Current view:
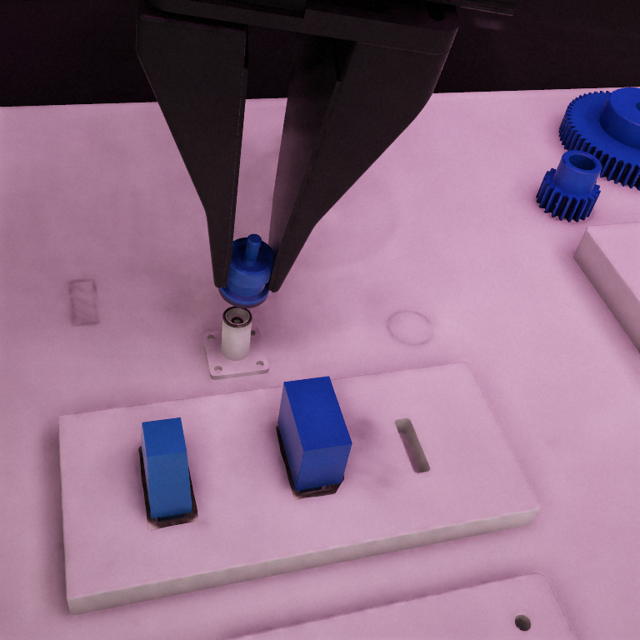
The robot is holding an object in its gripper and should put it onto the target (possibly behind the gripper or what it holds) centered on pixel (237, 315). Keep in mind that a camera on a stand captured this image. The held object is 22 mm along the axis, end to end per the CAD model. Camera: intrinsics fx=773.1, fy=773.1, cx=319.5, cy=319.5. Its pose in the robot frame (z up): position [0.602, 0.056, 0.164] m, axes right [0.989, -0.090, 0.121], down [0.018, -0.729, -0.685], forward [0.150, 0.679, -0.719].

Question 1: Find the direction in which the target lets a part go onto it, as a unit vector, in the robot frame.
[0.00, 0.00, -1.00]
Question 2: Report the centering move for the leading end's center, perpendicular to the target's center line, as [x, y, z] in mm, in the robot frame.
[-1.5, -4.2, 0.0]
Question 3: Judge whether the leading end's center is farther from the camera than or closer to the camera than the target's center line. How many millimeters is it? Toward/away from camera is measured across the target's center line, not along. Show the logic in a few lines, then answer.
Leading end at (243, 288), target at (237, 315)
Gap along the axis ≈ 6.7 mm
Pushed straight on, it lands at (242, 305)
Its miss has a component of 10.8 px farther from the camera
Scale that way ≈ 2.51 px/mm
Offset = 10.8 / 2.51 = 4.3 mm
Answer: farther, 4.3 mm
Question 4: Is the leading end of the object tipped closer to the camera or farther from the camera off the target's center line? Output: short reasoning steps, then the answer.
If it were straight, the object would be seen about 46° from end-on
It's seen about 37° from end-on
Its top leans 46 - 37 = 9° closer to the camera, so its leading end points farther from the camera
Answer: farther
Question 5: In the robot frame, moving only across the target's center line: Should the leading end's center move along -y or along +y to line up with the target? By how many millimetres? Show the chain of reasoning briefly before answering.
Move right ≈ -1.2 mm, along [1.00, -0.07, 0.00]
Move farther from the camera ≈ -4.3 mm, along [0.07, 1.00, 0.00]
y: -1.2 × -0.07 + -4.3 × 1.0 = -4.2 mm
Answer: -y, 4.2 mm
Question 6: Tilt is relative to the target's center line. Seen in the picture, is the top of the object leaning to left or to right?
right
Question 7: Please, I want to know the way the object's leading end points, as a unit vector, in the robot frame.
[-0.08, 0.16, -0.98]
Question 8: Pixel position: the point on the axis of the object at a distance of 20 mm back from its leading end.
(253, 243)
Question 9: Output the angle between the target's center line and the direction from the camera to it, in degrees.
44°
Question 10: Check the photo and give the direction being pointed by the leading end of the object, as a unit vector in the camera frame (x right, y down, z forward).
[-0.21, 0.56, 0.80]
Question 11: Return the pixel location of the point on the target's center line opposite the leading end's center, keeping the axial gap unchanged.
(238, 299)
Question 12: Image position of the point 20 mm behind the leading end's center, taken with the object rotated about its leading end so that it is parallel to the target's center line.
(247, 234)
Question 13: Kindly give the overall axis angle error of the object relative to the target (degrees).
10°
